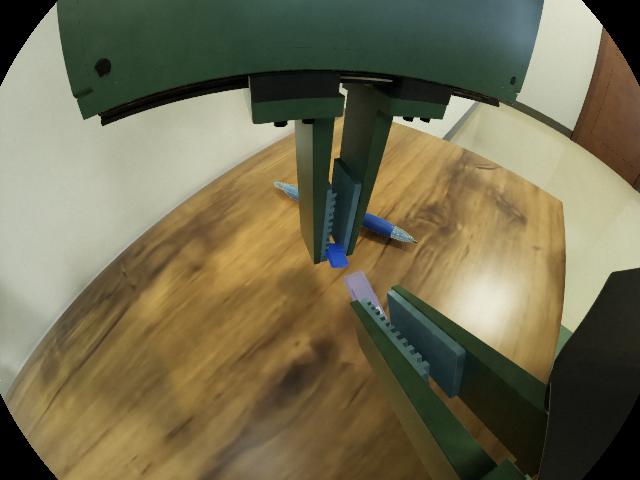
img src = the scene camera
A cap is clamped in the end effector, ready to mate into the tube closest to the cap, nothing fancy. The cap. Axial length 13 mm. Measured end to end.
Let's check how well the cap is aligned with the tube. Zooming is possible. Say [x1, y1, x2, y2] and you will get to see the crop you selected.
[300, 210, 400, 310]
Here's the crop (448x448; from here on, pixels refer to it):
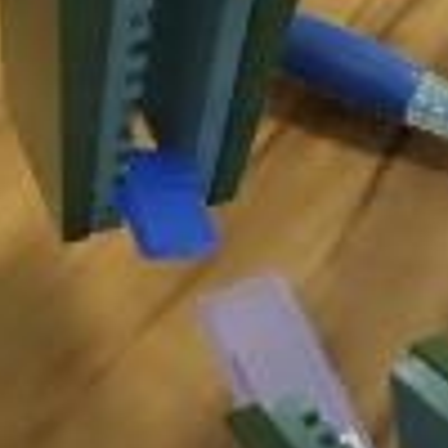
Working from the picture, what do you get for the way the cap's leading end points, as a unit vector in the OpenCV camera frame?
[0.32, 0.78, -0.53]
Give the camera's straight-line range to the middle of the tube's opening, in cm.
12.7 cm
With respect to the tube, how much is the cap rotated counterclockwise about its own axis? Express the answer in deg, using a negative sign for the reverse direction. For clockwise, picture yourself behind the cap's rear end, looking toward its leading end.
29
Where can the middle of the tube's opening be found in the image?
[237, 292]
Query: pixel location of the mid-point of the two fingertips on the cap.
[115, 143]
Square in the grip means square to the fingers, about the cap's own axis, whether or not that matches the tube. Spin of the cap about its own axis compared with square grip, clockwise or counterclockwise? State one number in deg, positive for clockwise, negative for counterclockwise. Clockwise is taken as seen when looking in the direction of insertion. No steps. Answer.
-21
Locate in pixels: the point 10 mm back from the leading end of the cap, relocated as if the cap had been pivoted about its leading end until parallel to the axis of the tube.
[150, 183]
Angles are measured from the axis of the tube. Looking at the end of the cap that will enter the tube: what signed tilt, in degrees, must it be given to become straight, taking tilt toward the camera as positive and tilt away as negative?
6°
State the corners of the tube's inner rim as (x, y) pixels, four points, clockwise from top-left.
[199, 297], [276, 270], [273, 287], [199, 313]
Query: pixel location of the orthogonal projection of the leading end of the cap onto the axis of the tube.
[226, 269]
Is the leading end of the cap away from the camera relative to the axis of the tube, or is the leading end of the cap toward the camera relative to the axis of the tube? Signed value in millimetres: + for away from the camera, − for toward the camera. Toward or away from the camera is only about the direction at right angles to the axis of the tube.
-8.5
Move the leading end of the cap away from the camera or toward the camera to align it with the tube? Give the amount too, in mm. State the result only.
8.5 mm away
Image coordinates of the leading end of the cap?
[181, 250]
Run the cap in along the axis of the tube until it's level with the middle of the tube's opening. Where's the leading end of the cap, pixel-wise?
[192, 274]
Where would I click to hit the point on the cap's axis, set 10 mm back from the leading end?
[150, 178]
